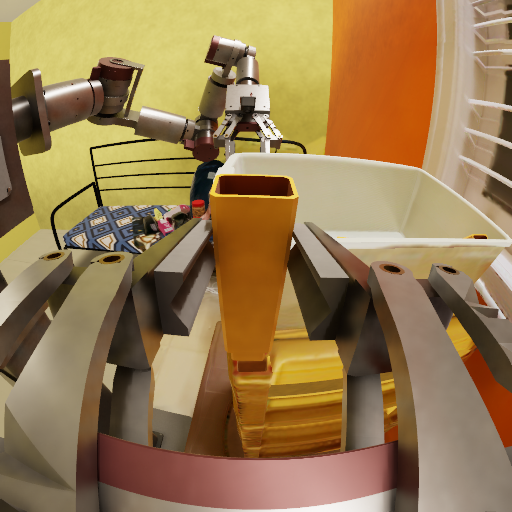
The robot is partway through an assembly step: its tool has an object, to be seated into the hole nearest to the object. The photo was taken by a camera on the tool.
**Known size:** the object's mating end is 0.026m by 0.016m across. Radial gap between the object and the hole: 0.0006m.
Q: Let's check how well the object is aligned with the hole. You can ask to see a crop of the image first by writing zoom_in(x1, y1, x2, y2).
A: zoom_in(140, 270, 310, 440)
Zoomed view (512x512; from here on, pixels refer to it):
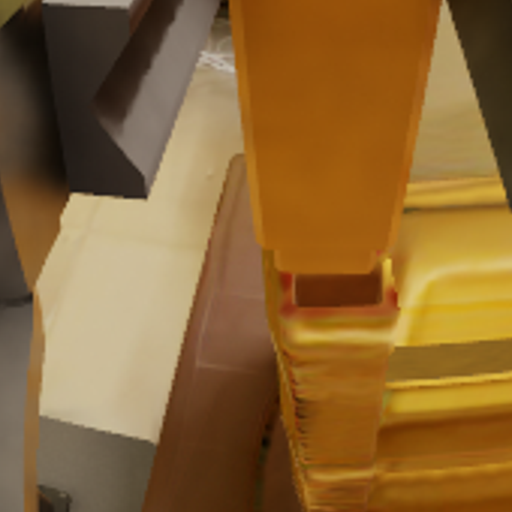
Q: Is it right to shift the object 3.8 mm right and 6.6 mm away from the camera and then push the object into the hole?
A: Not yet. Swing the object's tail end 7.2° away from the camera, pivoting on its bottom. Then make that move, and guide it straight in.
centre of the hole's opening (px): [338, 283]
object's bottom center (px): [324, 246]
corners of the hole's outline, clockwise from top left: [293, 260], [380, 258], [385, 305], [292, 308]
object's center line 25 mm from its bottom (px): [326, 200]
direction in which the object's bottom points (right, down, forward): [-0.04, 0.75, 0.66]
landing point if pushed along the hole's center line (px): [325, 301]
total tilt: 7.3°
